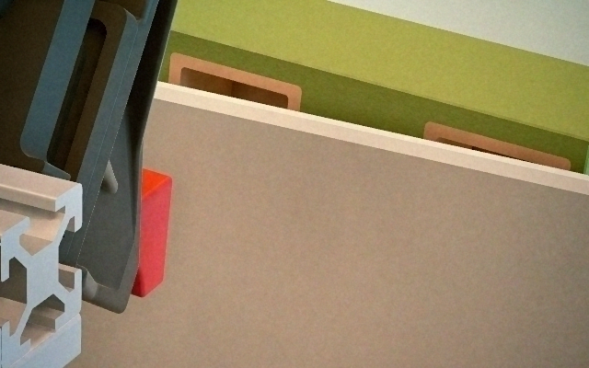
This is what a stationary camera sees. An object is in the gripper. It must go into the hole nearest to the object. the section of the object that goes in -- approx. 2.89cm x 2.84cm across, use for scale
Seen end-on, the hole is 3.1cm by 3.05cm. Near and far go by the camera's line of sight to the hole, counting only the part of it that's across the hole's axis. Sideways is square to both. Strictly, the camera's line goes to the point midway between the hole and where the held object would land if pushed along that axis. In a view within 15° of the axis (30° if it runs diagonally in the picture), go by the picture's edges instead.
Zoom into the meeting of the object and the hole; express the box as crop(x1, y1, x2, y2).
crop(10, 10, 340, 340)
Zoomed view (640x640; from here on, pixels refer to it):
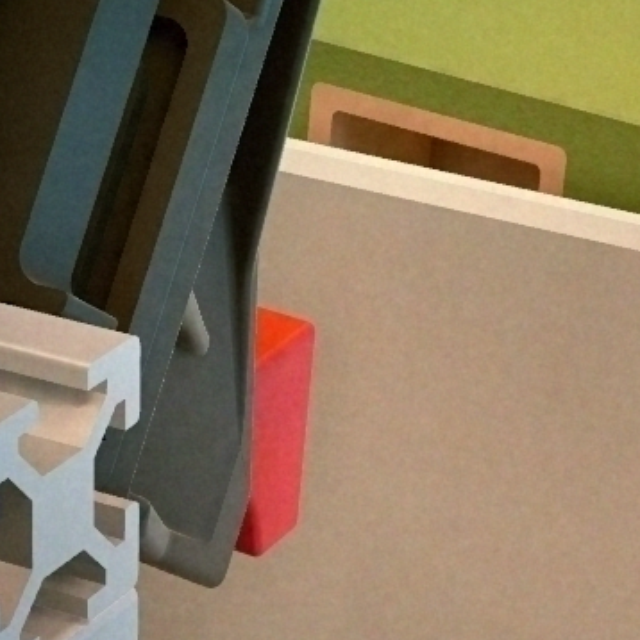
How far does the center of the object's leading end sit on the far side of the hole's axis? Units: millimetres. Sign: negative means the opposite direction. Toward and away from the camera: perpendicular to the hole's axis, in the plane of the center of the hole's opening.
3.6
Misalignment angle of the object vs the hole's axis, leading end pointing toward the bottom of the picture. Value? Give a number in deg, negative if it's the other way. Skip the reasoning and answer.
0
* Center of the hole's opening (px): (425, 241)
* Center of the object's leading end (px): (205, 392)
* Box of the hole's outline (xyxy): [314, 108, 541, 374]
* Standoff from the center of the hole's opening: 53.9 mm
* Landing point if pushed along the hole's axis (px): (404, 251)
